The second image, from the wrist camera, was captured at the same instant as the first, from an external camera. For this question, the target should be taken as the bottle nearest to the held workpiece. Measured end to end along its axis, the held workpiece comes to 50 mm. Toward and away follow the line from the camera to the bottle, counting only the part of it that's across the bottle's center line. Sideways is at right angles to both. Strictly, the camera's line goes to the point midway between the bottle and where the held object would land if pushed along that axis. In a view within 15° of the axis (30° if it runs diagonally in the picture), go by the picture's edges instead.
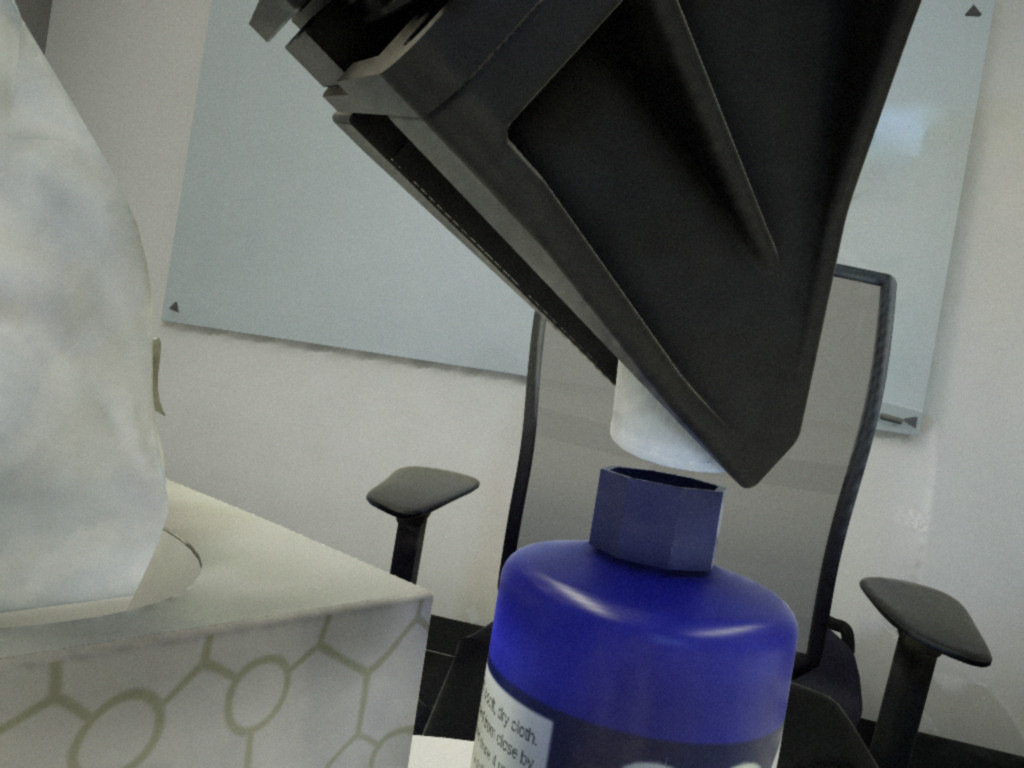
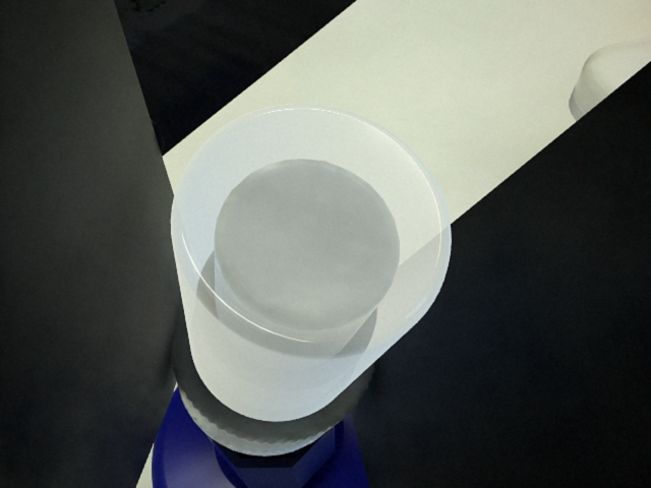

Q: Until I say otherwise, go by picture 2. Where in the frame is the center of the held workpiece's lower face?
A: (267, 361)

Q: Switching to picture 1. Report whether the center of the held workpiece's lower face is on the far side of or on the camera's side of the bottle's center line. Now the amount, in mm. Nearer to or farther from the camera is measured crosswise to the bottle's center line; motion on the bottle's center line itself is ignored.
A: Far side, 1.8 mm

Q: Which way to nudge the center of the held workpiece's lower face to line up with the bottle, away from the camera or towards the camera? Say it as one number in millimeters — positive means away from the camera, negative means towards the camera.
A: -1.8

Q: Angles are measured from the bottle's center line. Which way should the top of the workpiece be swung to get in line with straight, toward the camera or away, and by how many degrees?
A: Away from the camera, 18°

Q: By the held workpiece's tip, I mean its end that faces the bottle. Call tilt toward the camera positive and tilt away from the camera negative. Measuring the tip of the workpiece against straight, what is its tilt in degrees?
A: -18°

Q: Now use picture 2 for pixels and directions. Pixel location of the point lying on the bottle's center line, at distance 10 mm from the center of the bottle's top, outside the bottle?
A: (259, 376)

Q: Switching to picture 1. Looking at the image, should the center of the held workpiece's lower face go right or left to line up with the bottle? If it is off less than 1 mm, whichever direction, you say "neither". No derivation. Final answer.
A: Left

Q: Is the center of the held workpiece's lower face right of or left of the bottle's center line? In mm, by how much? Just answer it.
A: Right, 3.3 mm

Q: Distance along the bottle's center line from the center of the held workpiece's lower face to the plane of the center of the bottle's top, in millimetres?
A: 7.1 mm

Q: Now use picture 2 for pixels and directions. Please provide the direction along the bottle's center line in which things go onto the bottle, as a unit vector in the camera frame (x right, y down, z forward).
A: [0.05, 0.61, 0.79]

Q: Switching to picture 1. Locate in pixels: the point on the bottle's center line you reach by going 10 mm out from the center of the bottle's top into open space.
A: (673, 420)

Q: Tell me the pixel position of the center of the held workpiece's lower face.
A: (689, 440)

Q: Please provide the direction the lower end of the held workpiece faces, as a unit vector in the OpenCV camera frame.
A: [-0.05, 0.95, 0.31]

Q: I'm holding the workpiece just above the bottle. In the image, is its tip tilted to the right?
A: Yes

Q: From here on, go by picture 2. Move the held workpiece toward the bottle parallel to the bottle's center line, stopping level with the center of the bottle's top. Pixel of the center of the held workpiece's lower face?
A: (273, 380)

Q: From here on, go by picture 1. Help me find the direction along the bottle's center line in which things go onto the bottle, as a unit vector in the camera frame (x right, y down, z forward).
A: [-0.16, 0.99, 0.02]

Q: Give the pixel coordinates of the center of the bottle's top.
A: (663, 478)

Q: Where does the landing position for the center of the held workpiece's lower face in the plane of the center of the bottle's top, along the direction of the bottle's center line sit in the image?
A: (683, 480)

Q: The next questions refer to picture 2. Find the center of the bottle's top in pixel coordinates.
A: (268, 402)
